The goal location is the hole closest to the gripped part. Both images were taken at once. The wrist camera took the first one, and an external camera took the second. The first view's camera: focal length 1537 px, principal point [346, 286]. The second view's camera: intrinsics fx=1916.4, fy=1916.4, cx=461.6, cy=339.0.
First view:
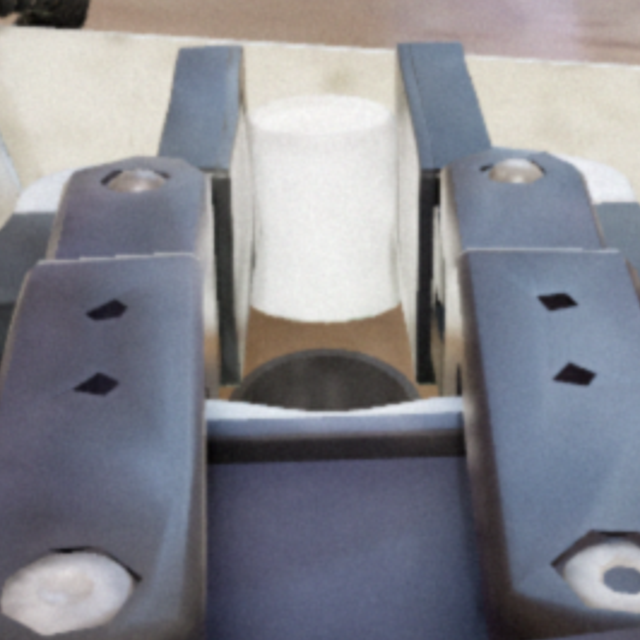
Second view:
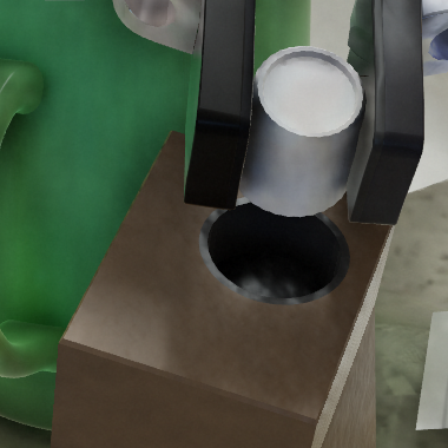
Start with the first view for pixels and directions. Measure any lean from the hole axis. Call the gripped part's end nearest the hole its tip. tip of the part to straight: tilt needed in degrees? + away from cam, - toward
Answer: +15.8°
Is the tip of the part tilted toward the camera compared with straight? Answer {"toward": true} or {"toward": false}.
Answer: {"toward": true}
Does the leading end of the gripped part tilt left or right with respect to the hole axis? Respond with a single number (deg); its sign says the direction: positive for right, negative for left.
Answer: +0.3
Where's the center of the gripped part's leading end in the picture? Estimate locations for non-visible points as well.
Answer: [325, 290]
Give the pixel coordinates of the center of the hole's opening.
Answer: [325, 413]
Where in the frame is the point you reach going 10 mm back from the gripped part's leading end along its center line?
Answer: [323, 202]
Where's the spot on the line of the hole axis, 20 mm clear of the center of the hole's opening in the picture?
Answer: [322, 277]
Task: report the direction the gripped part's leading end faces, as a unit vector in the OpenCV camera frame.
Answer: [0.02, 0.92, 0.40]
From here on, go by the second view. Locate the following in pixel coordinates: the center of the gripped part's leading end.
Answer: [289, 163]
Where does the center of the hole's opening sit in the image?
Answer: [274, 248]
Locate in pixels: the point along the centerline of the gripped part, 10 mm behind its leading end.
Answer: [299, 127]
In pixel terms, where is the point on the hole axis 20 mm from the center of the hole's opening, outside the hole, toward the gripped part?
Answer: [293, 153]
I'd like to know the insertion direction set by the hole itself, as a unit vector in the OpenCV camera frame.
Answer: [-0.21, 0.65, 0.74]
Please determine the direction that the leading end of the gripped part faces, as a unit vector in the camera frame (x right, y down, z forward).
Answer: [-0.22, 0.41, 0.88]
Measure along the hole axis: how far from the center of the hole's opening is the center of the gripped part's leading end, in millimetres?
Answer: 18 mm
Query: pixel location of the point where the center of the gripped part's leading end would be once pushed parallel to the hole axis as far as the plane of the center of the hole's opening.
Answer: [272, 249]
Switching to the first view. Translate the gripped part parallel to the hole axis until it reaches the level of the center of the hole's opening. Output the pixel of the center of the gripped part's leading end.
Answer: [328, 412]
